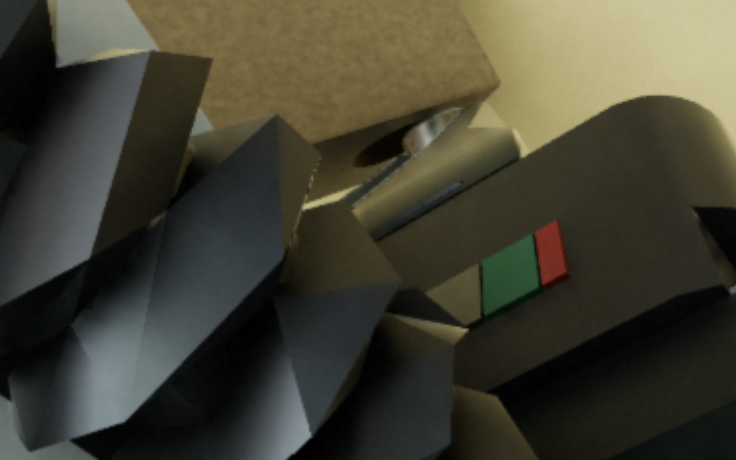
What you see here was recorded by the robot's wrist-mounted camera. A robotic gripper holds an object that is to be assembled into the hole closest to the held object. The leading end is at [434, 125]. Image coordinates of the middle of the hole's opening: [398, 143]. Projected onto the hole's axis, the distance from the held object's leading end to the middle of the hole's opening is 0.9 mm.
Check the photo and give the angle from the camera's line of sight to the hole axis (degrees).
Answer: 76
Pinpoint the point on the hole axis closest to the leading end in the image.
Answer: [400, 147]
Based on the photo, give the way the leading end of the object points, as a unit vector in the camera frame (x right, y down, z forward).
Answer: [-0.44, -0.85, 0.27]
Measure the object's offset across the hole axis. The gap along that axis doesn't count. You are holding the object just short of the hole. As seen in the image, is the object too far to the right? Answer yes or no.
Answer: Yes
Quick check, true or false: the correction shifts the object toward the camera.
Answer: False
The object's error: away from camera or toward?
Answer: Toward the camera.
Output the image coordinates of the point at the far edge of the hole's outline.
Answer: [404, 152]
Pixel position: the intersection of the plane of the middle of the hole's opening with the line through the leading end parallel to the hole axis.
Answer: [431, 120]
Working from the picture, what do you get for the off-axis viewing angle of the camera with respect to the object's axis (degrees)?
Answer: 75
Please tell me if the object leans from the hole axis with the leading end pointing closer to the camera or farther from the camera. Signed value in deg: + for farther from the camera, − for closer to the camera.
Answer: 2
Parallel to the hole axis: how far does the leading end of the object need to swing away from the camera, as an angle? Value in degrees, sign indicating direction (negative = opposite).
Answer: -2
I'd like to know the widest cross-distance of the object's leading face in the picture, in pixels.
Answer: 74
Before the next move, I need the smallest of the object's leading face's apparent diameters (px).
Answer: 20
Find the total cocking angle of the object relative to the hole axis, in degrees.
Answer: 2
